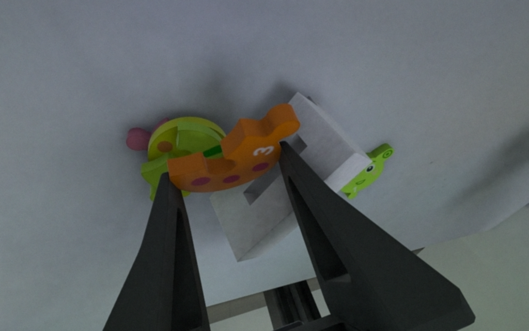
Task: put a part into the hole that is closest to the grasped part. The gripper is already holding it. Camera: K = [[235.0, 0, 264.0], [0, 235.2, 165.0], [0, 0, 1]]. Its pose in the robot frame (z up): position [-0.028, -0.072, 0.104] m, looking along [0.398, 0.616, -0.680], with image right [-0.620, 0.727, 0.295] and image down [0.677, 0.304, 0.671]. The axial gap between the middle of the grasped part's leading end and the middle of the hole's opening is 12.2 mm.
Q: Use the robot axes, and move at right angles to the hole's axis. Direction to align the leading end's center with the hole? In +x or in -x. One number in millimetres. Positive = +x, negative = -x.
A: -0.5
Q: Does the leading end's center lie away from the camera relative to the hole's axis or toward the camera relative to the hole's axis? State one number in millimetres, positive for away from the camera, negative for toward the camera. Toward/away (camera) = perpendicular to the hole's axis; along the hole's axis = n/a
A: +0.2
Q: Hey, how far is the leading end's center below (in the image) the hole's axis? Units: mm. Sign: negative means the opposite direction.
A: +0.4
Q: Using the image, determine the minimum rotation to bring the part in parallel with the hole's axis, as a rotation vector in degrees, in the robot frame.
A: [3, 2, 6]
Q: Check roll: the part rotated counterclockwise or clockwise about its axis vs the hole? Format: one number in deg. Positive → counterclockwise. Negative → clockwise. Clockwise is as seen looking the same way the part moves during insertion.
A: -14
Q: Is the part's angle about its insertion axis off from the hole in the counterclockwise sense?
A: No.
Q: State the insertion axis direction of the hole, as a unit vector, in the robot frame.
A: [0.00, 0.97, -0.24]
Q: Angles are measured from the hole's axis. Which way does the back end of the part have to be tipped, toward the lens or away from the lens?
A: Away from the lens
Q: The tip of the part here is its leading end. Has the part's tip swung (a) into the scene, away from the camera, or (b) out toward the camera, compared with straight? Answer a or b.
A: a
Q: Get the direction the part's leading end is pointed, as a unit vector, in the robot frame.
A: [0.11, 0.95, -0.29]
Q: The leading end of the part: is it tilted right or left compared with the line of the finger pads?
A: right
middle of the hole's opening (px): [272, 171]
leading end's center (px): [257, 169]
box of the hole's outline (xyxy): [242, 133, 307, 206]
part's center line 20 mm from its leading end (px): [233, 162]
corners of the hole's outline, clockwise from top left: [297, 133], [307, 146], [249, 206], [242, 192]
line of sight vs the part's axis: 36°
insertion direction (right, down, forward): [0.64, 0.14, 0.76]
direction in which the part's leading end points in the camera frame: [0.54, 0.17, 0.82]
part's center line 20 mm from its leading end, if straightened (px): [229, 164]
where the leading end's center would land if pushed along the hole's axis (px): [271, 172]
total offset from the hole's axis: 0.5 mm
